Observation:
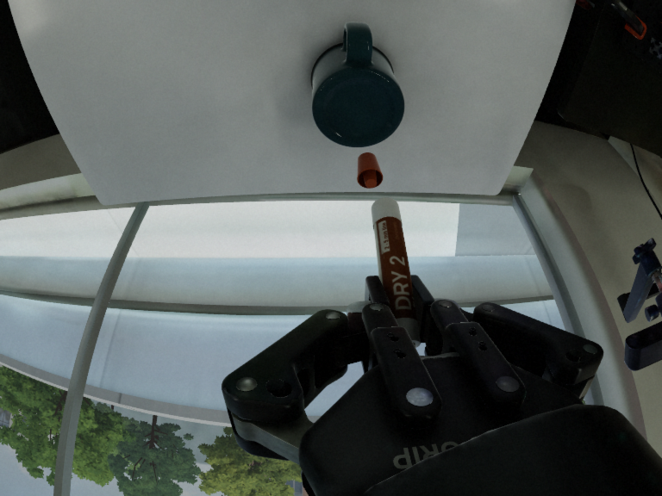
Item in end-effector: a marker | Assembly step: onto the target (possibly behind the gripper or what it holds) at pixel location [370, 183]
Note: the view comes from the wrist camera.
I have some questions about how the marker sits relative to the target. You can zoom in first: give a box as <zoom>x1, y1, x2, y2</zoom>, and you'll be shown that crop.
<zoom>340, 150, 440, 250</zoom>
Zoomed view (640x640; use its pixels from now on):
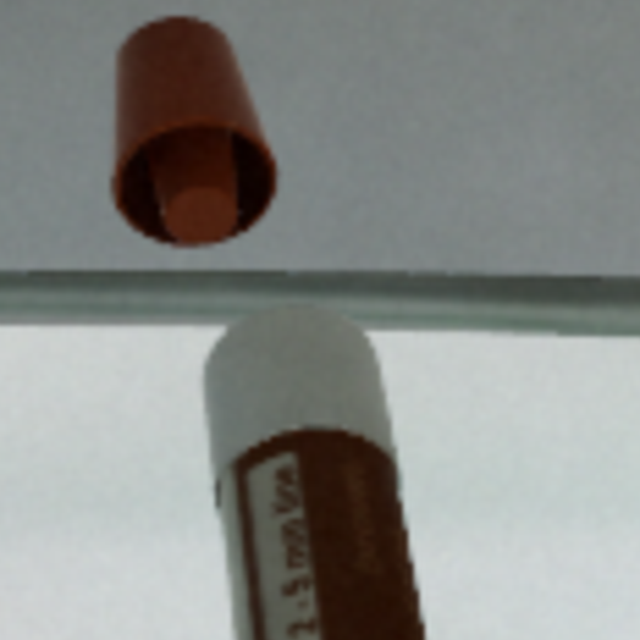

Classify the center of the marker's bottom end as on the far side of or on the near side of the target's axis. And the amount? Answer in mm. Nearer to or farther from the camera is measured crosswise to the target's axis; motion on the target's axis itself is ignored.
near side, 3.9 mm

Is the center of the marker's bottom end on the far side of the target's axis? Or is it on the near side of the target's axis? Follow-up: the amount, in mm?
near side, 3.9 mm

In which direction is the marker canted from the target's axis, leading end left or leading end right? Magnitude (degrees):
right, 1°

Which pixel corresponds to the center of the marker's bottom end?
x=289, y=365

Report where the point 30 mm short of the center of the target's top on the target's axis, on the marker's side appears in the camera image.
x=232, y=413

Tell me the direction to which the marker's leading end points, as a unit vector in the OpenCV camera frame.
[0.00, -0.79, 0.61]

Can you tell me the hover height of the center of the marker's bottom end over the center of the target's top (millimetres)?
28.5 mm

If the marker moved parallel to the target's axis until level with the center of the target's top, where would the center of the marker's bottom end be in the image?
x=253, y=181

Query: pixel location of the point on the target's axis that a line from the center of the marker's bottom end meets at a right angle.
x=230, y=402
